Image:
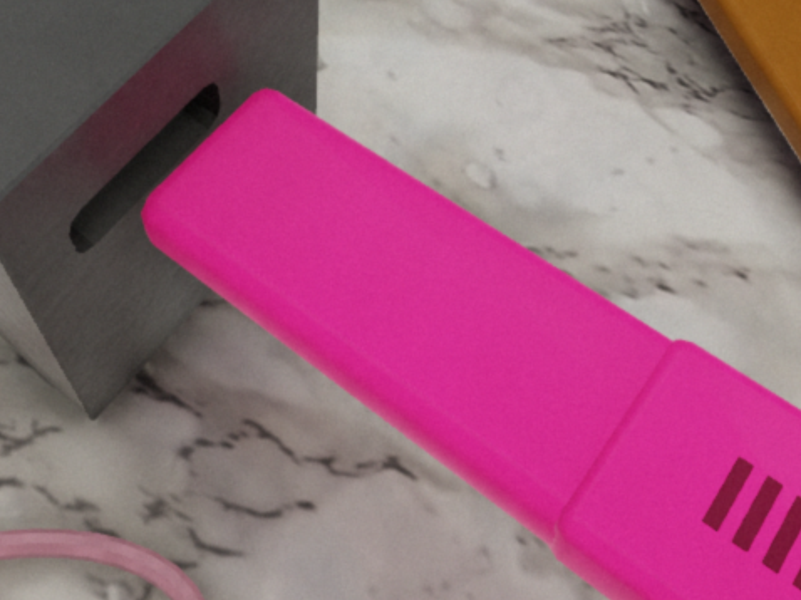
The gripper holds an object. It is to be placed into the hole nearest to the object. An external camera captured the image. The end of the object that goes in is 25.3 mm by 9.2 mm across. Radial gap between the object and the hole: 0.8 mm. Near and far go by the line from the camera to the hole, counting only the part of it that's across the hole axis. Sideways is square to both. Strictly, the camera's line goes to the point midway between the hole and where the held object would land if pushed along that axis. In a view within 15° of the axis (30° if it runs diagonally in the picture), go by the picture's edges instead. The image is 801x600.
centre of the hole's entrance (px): (148, 166)
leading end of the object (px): (202, 156)
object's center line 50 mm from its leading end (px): (537, 388)
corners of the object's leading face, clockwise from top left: (131, 202), (261, 77), (265, 114), (141, 237)
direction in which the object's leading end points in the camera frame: [-0.77, -0.46, 0.45]
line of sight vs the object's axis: 63 degrees
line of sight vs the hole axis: 67 degrees
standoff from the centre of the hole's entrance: 3.6 mm
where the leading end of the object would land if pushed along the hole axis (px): (182, 140)
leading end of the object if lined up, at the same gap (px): (169, 183)
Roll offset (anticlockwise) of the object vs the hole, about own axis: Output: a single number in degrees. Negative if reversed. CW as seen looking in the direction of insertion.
-4
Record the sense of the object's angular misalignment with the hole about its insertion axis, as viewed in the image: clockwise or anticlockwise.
clockwise
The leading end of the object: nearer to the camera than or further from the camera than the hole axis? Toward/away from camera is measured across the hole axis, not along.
further
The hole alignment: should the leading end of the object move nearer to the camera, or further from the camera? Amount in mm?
nearer, 3.3 mm
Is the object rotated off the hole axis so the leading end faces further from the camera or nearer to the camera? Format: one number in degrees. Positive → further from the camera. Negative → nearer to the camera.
6
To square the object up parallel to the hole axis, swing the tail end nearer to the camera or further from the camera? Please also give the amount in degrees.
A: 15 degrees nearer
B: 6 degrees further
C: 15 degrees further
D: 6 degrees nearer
B
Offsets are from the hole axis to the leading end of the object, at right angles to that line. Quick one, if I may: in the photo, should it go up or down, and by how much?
Down, 5.3 mm
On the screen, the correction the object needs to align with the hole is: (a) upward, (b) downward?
(b) downward
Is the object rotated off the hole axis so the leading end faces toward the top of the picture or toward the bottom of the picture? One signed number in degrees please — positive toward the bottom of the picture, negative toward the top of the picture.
2
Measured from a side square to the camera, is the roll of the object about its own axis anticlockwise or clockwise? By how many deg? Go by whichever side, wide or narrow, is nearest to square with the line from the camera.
clockwise, 23 degrees
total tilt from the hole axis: 6 degrees
